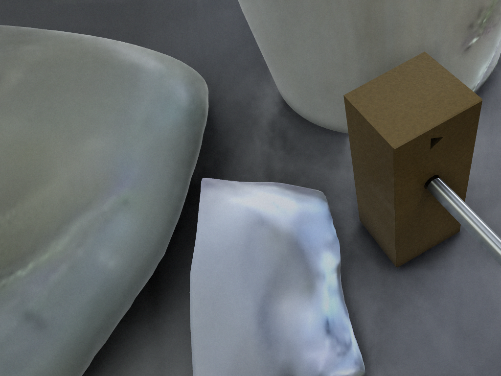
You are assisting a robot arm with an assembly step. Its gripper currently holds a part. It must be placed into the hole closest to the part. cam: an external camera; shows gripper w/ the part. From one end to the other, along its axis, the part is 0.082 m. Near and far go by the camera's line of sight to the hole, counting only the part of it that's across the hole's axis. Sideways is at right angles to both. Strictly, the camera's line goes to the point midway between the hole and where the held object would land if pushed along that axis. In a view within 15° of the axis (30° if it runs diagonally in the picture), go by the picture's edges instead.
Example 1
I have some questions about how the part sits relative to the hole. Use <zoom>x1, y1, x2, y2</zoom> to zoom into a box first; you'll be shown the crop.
<zoom>401, 150, 501, 250</zoom>
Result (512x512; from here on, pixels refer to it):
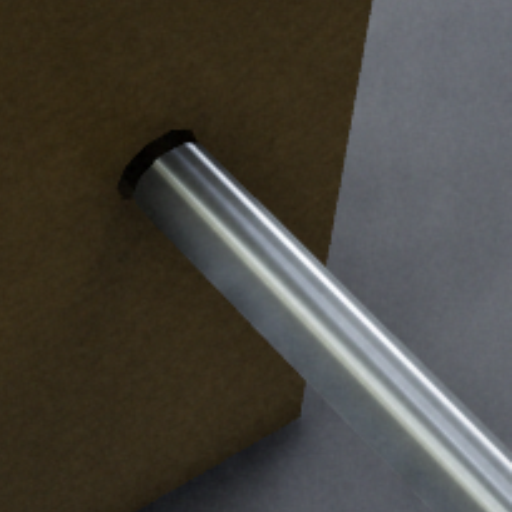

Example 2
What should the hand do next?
It's lined up and straight, so push it straight in.

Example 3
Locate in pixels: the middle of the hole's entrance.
[157, 164]

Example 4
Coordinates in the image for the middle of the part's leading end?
[168, 175]

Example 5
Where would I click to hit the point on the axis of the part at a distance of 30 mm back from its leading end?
[491, 502]

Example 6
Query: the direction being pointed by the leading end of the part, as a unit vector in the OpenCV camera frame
[-0.43, -0.66, 0.62]

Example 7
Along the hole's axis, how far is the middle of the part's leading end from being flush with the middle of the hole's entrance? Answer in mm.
1.0 mm

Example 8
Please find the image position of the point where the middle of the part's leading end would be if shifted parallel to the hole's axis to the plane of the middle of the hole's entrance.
[159, 165]
